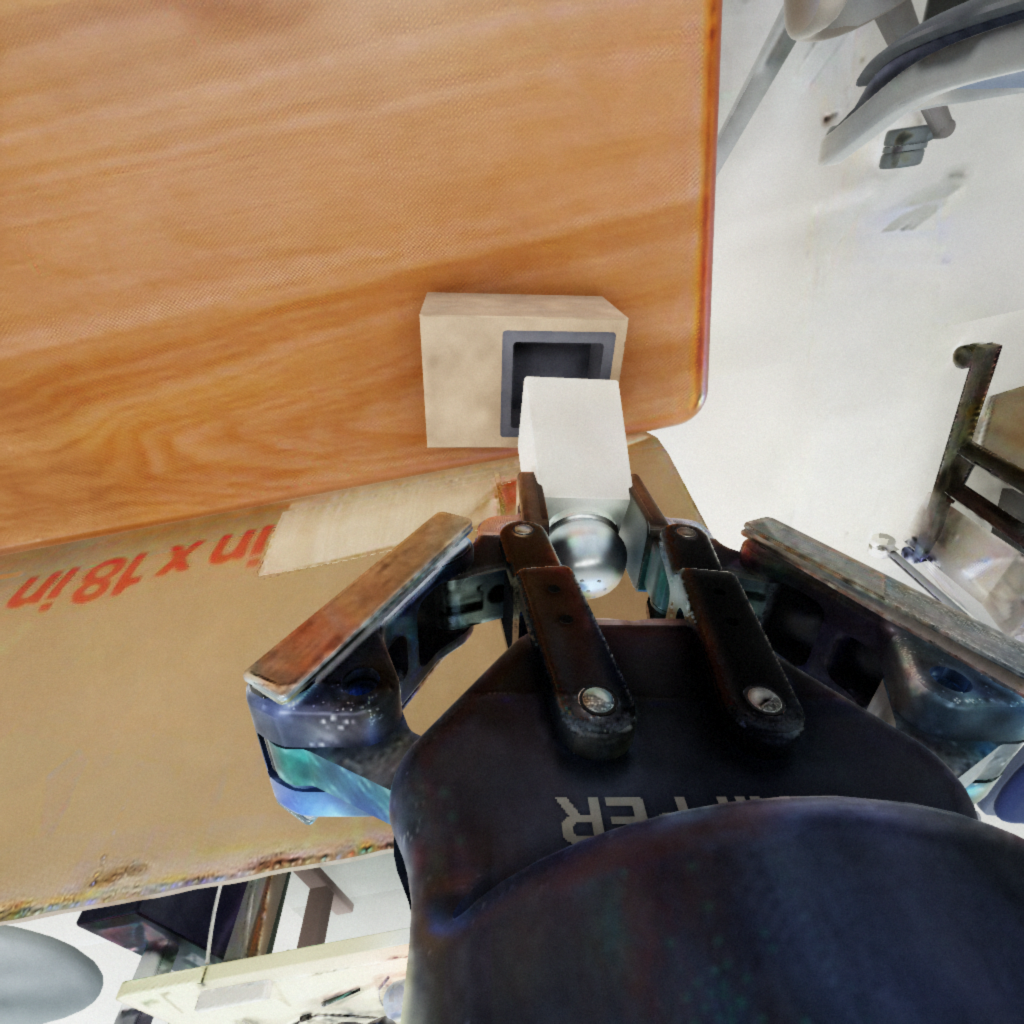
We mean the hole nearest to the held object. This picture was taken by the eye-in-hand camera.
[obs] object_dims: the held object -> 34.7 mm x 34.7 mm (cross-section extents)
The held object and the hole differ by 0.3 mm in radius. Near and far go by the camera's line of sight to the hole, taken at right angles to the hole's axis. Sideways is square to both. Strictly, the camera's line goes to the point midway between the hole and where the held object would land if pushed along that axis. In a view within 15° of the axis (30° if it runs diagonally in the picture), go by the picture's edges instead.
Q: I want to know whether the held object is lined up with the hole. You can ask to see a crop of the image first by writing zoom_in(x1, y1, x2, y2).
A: zoom_in(380, 270, 790, 680)
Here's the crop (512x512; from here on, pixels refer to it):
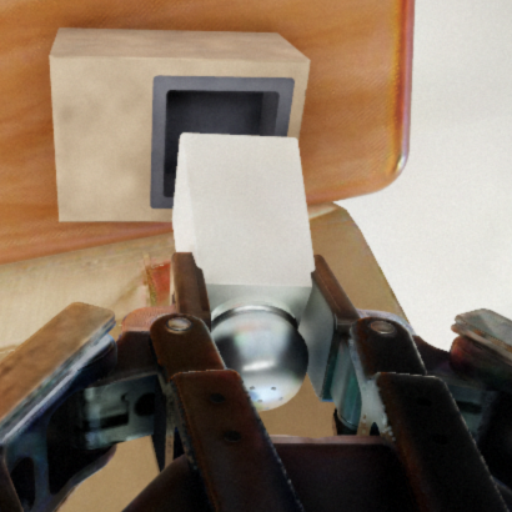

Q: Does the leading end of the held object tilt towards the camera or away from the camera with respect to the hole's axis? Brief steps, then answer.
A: Leading end at (231, 181)
50 mm back along its center line: (247, 303)
If it were straight, that would be at (264, 258)
The difference has a component of 39.9 px away from the camera
At about 3.3 px/mm, that's 39.9 / 3.3 = 12.1 mm
Its tail end leans asin(12.1 / 50) = 14° that way, so its leading end points towards the camera
Answer: towards

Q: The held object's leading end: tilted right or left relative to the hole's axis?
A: right

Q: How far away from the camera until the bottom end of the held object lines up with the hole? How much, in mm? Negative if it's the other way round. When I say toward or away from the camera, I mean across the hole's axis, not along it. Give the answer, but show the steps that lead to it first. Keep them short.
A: Leading end at (231, 181), hole at (219, 146)
Gap along the axis ≈ 13.3 mm
Pushed straight in, it lands at (224, 165)
Its miss has a component of 19.8 px away from the camera
Scale that way ≈ 2.88 px/mm
Offset = 19.8 / 2.88 = 6.9 mm
Answer: -6.9

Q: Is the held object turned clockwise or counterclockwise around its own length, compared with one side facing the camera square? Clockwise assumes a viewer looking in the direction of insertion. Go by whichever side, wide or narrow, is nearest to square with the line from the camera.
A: clockwise
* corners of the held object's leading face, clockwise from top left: (180, 131), (298, 136), (275, 224), (171, 220)
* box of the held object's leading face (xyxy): [171, 131, 298, 224]
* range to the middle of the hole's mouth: 21.4 cm
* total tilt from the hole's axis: 17 degrees
